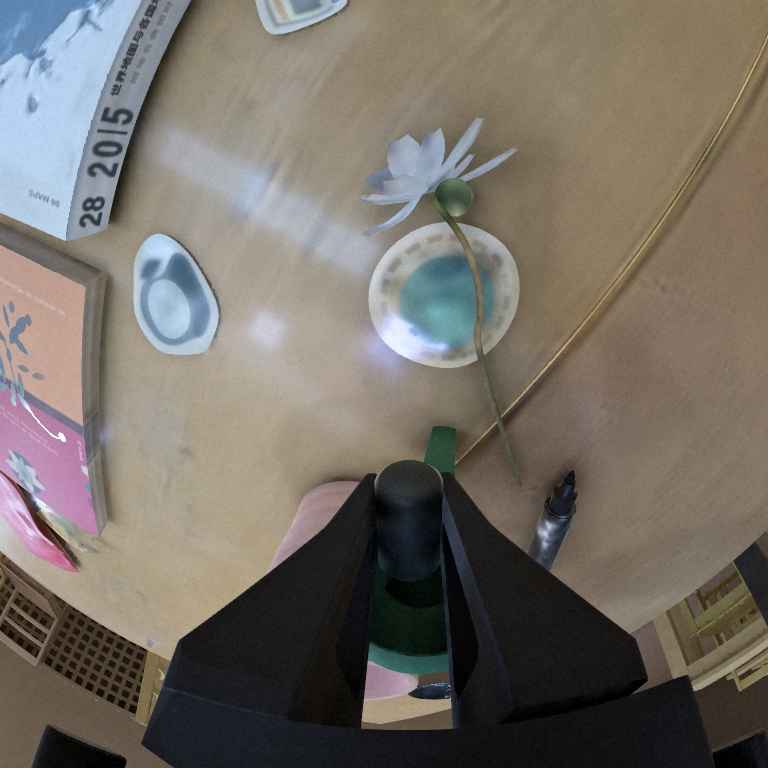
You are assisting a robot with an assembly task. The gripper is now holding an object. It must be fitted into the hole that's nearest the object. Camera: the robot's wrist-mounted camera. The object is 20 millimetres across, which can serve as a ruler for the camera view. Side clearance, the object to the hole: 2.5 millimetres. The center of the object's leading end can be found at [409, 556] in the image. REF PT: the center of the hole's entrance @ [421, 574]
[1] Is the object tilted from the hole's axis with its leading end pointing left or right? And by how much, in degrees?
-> right, 1 degree
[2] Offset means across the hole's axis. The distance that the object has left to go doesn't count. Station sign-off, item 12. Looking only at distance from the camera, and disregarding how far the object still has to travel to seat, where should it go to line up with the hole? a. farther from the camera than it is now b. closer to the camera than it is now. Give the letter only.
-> b
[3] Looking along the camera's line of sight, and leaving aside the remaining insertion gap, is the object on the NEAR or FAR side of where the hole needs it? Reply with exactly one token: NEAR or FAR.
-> FAR
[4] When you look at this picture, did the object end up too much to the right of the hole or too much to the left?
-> left
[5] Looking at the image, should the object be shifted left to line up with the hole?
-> No
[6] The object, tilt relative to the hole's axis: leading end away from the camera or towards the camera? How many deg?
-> towards, 1 degree
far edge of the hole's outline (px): [422, 544]
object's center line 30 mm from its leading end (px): [409, 491]
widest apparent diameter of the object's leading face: 63 px
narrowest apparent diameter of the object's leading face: 49 px
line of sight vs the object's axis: 36 degrees
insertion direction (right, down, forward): [0.03, 0.87, 0.48]
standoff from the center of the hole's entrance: 0.0043 m
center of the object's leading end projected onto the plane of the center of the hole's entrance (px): [409, 564]
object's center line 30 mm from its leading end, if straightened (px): [410, 493]
